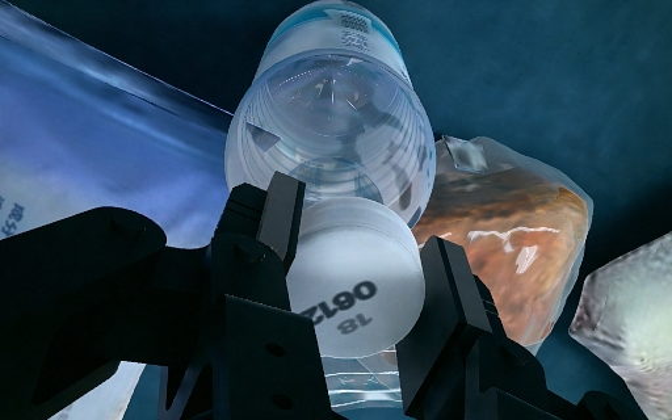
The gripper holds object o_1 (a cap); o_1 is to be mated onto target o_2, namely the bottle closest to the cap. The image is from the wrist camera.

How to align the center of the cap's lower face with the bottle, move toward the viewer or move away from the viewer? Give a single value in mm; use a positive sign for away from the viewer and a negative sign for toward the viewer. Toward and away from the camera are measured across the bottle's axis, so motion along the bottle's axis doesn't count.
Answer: -3.0
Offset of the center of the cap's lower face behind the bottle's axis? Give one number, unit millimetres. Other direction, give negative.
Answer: +3.0
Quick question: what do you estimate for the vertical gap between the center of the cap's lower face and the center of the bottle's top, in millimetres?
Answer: 4.6
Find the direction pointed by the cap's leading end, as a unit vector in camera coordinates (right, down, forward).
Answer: [0.01, -0.41, 0.91]
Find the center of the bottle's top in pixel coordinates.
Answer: (328, 237)
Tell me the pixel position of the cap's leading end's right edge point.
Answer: (418, 258)
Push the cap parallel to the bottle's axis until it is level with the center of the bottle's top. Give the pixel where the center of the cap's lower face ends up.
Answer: (347, 249)
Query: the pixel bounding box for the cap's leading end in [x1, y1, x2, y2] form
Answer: [276, 194, 418, 319]
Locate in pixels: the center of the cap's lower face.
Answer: (347, 259)
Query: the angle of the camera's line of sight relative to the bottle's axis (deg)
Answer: 26
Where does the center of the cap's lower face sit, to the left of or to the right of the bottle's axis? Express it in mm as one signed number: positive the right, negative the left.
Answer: +4.0
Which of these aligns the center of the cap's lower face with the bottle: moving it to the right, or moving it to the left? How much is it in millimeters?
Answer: 4.0 mm left
